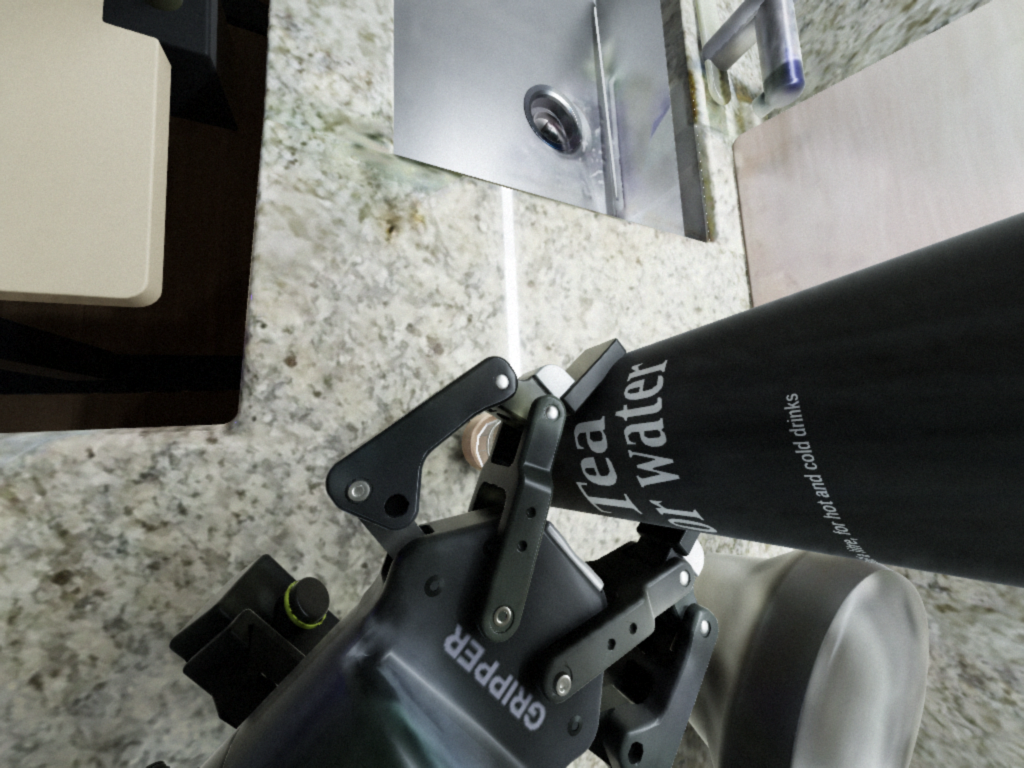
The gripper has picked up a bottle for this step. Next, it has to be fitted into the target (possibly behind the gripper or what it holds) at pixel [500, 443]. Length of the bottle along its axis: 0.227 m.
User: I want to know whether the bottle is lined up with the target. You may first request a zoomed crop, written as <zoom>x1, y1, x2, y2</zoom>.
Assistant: <zoom>440, 350, 680, 590</zoom>
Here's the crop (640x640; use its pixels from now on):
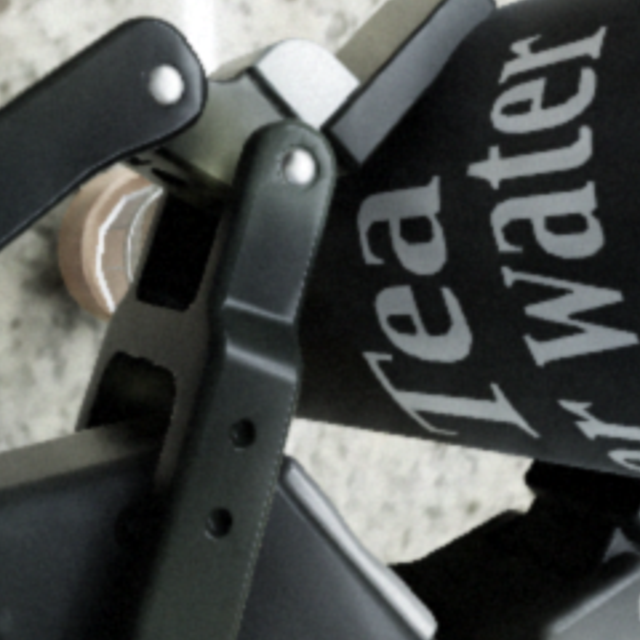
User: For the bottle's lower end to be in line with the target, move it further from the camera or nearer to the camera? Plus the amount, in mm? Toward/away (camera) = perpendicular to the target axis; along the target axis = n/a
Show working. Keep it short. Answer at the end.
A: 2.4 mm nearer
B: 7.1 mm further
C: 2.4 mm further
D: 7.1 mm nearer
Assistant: Leading end at (165, 259), target at (161, 248)
Gap along the axis ≈ 9.1 mm
Pushed straight in, it lands at (152, 258)
Its miss has a component of 7.9 px nearer to the camera
Scale that way ≈ 3.34 px/mm
Offset = 7.9 / 3.34 = 2.4 mm
Answer: C
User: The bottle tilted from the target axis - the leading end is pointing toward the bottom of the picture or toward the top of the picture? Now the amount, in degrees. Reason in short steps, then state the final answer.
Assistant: Leading end at (165, 259)
50 mm back along its center line: (274, 249)
If it were straight, that would be at (257, 270)
The difference has a component of 22.8 px toward the top of the picture
At about 4.67 px/mm, that's 22.8 / 4.67 = 4.9 mm
Its back end leans asin(4.9 / 50) = 6° that way, so its leading end points toward the bottom of the picture
Answer: down, 6°
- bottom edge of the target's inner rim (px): (152, 327)
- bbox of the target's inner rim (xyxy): [90, 173, 227, 324]
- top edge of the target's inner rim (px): (169, 172)
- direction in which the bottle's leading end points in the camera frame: [-0.50, 0.20, 0.84]
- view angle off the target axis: 23°
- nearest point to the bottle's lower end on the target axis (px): (174, 249)
